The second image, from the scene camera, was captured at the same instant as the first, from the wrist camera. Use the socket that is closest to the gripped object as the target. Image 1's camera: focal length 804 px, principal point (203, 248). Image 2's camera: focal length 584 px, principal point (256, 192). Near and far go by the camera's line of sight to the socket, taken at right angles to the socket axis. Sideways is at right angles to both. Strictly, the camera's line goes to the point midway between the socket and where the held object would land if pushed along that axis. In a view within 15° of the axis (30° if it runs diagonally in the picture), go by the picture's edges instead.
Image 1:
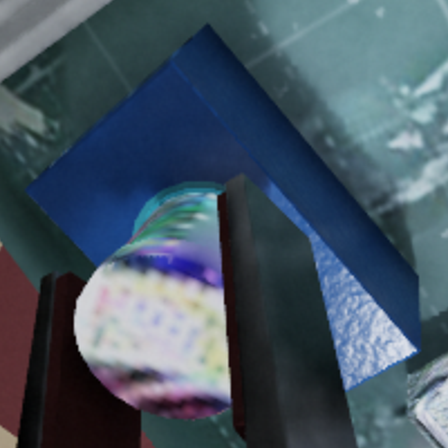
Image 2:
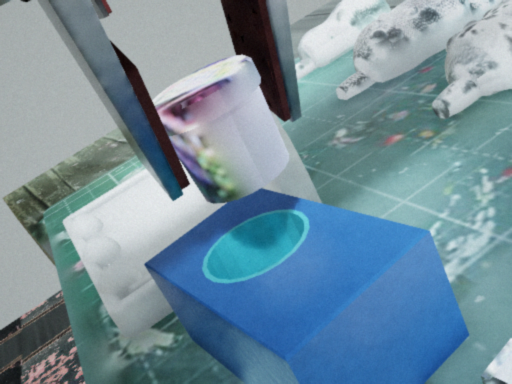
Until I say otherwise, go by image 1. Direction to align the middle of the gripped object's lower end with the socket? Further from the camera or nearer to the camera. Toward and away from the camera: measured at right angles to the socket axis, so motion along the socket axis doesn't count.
further
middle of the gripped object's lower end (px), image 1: (207, 256)
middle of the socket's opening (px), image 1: (206, 252)
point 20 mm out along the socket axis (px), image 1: (185, 298)
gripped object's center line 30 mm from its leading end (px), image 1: (166, 341)
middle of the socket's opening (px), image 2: (254, 243)
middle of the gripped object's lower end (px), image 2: (246, 175)
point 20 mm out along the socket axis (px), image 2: (225, 188)
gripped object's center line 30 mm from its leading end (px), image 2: (197, 85)
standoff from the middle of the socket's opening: 17.9 mm
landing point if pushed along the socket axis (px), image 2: (270, 223)
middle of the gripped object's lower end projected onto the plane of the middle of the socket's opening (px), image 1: (225, 218)
